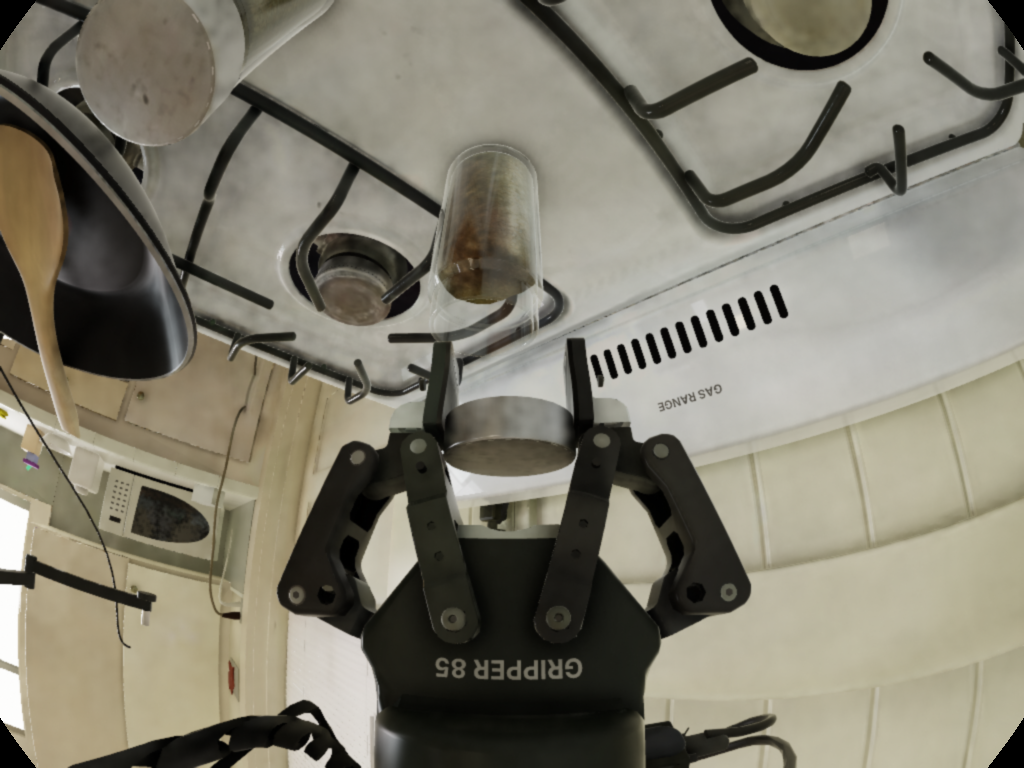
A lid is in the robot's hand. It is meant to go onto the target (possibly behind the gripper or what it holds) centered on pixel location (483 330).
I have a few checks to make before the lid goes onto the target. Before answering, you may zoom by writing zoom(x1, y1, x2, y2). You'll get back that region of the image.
zoom(390, 270, 640, 520)
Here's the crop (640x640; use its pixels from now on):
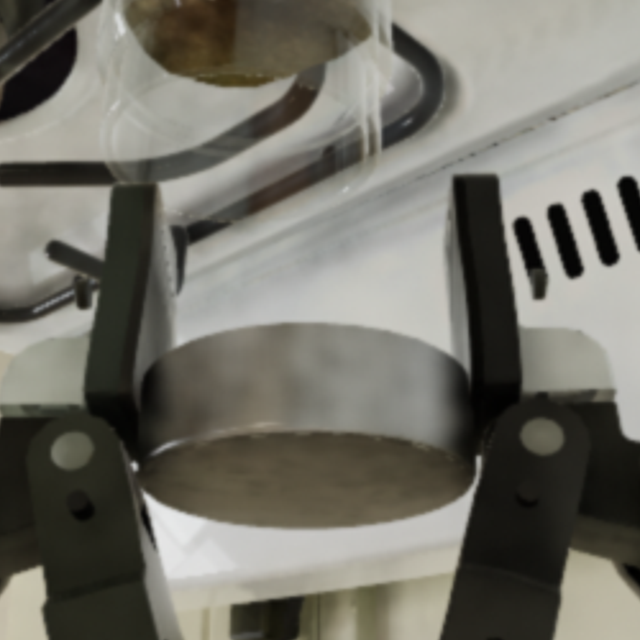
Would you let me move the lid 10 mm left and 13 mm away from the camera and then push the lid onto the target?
Not yet. That move goes the wrong way. Move the lid 10 mm left and 13 mm toward the camera. Then push it straight on.
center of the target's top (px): (239, 154)
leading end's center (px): (306, 390)
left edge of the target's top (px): (98, 151)
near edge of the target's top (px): (237, 65)
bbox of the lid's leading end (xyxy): [141, 319, 470, 444]
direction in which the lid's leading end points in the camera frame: [0.00, -0.89, 0.46]
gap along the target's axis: 30 mm
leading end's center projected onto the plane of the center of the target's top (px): (307, 203)
